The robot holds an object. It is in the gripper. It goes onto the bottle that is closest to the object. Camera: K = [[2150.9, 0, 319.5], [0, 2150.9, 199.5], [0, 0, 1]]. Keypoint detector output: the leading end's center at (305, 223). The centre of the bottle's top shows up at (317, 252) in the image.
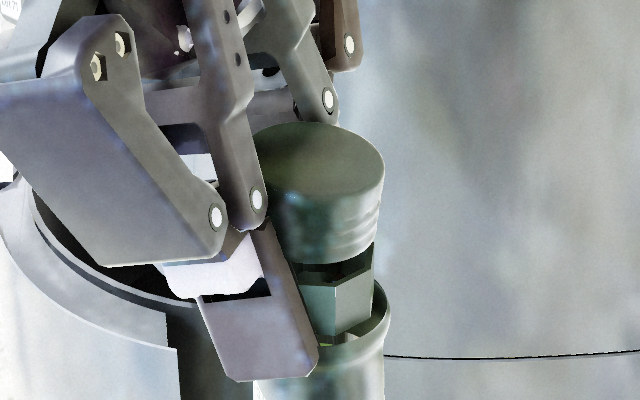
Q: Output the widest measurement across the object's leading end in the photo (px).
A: 142 px
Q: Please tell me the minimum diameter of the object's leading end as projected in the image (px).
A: 79 px
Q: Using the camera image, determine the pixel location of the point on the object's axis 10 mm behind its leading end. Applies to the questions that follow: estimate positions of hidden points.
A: (310, 185)
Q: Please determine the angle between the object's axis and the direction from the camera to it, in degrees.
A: 56.1°
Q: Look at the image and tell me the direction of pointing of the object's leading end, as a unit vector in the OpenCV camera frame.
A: [-0.11, 0.83, 0.55]
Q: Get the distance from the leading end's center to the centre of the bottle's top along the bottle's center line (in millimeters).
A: 5.1 mm
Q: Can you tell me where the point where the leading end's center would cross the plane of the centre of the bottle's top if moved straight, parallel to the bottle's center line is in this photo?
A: (305, 242)
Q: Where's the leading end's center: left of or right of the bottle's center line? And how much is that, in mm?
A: Left, 2.7 mm
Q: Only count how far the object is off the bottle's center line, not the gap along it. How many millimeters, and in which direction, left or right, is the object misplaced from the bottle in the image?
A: 2.7 mm, left
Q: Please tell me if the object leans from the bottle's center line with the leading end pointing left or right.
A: Left
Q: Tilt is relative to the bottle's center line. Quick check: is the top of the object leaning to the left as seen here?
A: No.
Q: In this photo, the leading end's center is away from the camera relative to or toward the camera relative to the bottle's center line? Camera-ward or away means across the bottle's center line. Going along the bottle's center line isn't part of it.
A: Away
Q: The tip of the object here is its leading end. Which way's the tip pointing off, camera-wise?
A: Toward the camera.
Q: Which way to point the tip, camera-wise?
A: Away from the camera.
